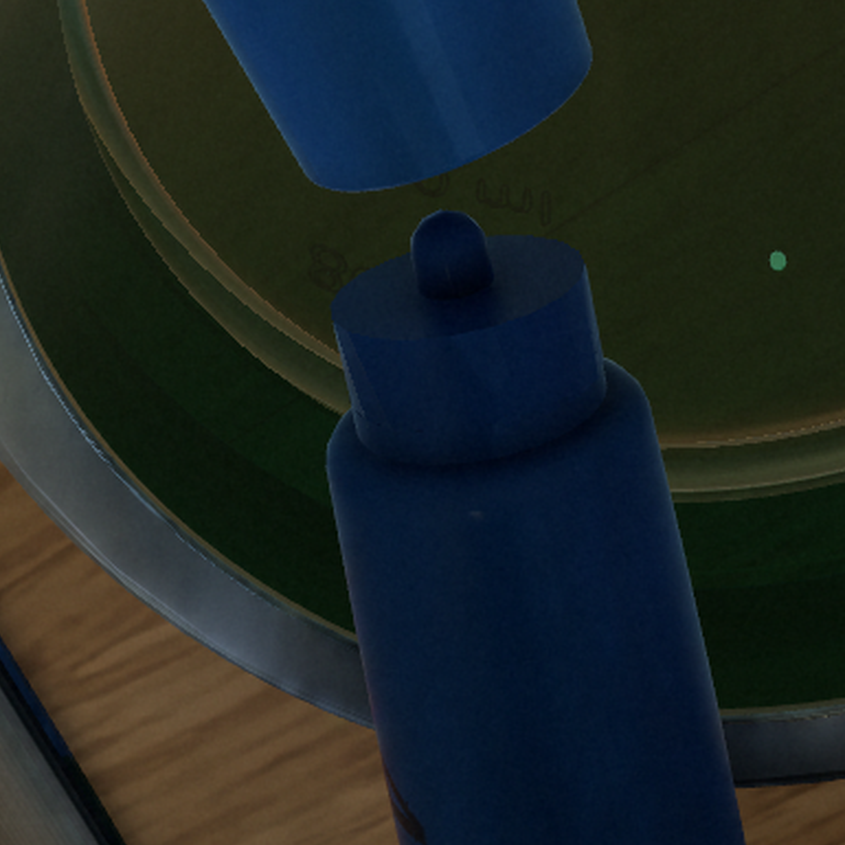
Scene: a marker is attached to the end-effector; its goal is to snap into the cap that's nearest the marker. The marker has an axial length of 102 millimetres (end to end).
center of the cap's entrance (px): (448,111)
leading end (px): (441,212)
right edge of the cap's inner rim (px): (577,53)
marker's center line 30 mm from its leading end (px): (553,753)
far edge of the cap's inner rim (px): (428,70)
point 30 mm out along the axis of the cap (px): (669,613)
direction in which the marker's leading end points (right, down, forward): [-0.21, -0.93, -0.29]
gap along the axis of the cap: 5 mm
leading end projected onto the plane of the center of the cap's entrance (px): (403,128)
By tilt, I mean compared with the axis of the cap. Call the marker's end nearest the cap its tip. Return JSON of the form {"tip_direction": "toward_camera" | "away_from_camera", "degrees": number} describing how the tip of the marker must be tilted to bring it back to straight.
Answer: {"tip_direction": "toward_camera", "degrees": 3.9}
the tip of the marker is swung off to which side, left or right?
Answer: right
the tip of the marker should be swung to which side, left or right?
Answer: left
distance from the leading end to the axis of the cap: 2 mm
